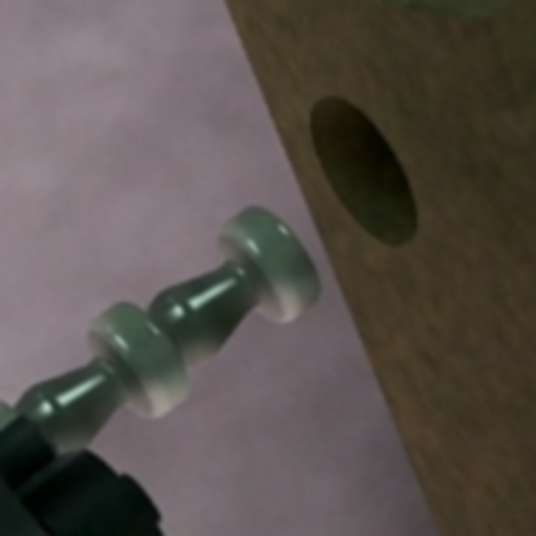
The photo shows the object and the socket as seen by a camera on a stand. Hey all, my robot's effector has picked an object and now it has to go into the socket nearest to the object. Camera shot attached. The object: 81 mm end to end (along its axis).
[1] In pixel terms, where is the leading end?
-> (288, 249)
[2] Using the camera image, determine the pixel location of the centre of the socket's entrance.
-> (363, 171)
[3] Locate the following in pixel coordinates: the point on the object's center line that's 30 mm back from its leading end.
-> (50, 426)
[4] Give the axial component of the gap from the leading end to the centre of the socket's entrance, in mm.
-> 14 mm
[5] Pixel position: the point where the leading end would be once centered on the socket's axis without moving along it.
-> (254, 236)
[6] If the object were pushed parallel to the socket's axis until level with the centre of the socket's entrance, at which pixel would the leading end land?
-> (399, 183)
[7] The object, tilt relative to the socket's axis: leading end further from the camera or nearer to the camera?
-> Nearer
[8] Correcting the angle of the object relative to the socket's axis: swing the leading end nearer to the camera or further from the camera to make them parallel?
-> Further
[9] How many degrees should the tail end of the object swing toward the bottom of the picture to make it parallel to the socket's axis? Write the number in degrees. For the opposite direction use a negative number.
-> -5.6
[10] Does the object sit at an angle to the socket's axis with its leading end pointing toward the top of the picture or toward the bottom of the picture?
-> Up
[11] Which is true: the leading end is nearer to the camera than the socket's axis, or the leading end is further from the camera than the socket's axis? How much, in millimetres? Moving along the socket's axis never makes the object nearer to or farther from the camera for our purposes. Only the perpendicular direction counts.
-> Nearer, 6 mm
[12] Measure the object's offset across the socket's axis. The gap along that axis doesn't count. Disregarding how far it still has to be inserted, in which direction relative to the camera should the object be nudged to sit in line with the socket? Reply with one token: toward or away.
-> away
